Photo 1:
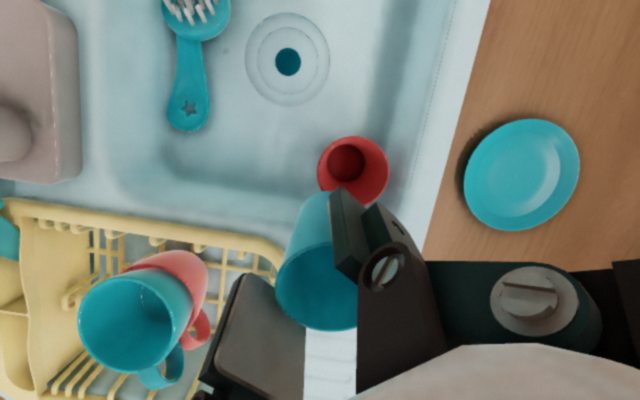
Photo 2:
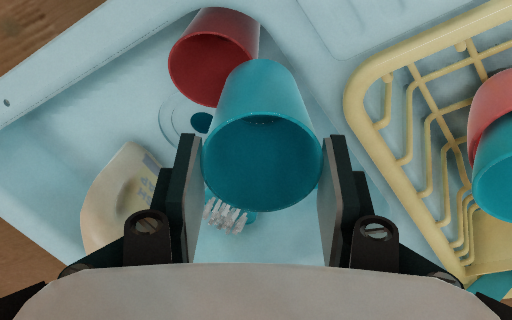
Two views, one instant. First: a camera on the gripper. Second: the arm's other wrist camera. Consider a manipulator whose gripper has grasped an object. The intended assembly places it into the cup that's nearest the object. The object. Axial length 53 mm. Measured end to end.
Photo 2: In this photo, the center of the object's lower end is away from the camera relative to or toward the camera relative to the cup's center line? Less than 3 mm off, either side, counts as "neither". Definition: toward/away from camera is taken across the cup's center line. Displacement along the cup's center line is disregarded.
Toward
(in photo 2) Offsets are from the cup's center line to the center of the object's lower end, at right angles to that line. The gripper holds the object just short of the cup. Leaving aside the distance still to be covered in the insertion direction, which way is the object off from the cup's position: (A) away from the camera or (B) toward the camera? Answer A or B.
B
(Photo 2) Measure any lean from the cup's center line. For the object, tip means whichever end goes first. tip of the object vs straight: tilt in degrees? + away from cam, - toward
+11°
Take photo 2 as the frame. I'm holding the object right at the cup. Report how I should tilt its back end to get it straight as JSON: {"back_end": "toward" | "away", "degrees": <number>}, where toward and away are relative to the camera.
{"back_end": "away", "degrees": 11}
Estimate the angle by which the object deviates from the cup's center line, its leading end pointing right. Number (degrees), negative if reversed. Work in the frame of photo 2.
-5
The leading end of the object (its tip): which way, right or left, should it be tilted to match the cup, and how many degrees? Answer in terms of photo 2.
Right, 5°
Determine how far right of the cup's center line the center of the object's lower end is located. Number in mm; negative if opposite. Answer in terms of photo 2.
23.0
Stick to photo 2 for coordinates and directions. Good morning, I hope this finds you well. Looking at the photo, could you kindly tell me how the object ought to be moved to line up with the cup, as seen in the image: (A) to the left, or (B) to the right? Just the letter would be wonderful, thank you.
A
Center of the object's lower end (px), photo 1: [328, 217]
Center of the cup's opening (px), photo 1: [353, 173]
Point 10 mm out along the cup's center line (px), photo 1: [355, 175]
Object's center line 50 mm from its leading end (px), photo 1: [332, 284]
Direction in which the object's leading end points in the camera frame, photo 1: [0.00, -0.43, 0.90]
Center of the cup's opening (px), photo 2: [211, 72]
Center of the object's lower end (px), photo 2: [260, 92]
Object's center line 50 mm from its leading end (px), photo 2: [261, 160]
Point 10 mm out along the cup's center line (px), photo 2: [207, 84]
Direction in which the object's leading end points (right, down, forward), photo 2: [0.00, -0.57, 0.82]
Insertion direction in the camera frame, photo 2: [0.14, -0.68, 0.72]
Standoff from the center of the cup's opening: 18.2 mm
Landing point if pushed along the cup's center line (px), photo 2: [265, 68]
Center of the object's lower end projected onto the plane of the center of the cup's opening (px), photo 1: [327, 208]
